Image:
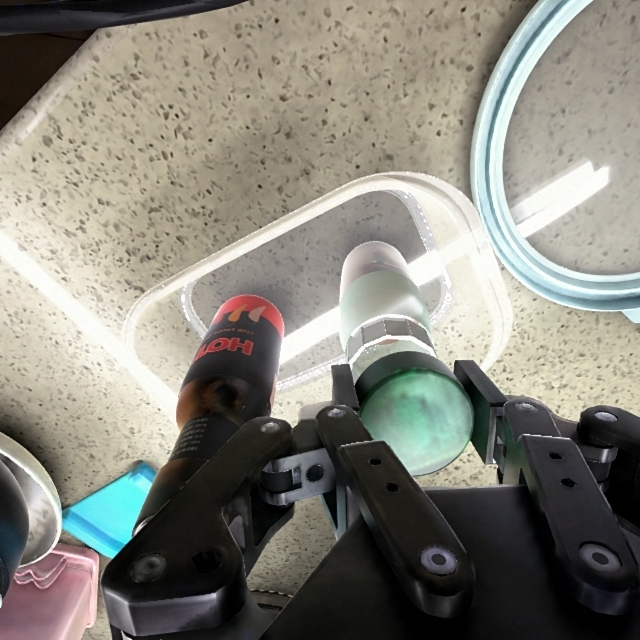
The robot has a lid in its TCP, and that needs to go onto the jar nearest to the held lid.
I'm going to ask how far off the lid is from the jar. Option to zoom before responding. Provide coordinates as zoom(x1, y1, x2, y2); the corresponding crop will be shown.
zoom(290, 320, 500, 530)
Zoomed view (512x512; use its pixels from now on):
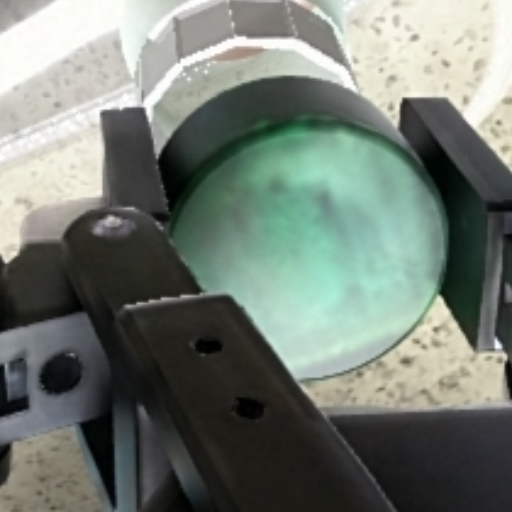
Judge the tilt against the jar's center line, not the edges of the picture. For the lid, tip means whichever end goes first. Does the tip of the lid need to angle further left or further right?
Further right
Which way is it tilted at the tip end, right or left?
left
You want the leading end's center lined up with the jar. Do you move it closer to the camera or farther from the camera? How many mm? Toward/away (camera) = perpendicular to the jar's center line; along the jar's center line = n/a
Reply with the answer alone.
7 mm closer
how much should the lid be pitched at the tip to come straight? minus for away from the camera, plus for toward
+11°
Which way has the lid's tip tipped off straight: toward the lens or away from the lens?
Away from the lens, by 11°.
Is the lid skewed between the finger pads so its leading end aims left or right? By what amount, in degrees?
0°
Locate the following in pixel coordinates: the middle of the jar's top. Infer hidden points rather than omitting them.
(252, 134)
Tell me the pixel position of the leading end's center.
(280, 201)
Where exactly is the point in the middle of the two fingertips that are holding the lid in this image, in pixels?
(268, 155)
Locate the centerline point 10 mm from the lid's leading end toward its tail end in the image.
(293, 234)
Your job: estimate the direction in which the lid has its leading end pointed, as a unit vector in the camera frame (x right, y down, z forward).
[-0.01, -0.29, 0.96]
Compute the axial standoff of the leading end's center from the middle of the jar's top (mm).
8
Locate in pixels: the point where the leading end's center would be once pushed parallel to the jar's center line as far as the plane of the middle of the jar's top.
(273, 168)
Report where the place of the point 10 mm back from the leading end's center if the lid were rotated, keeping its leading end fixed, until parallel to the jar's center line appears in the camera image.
(290, 246)
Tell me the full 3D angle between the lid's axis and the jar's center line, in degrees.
12
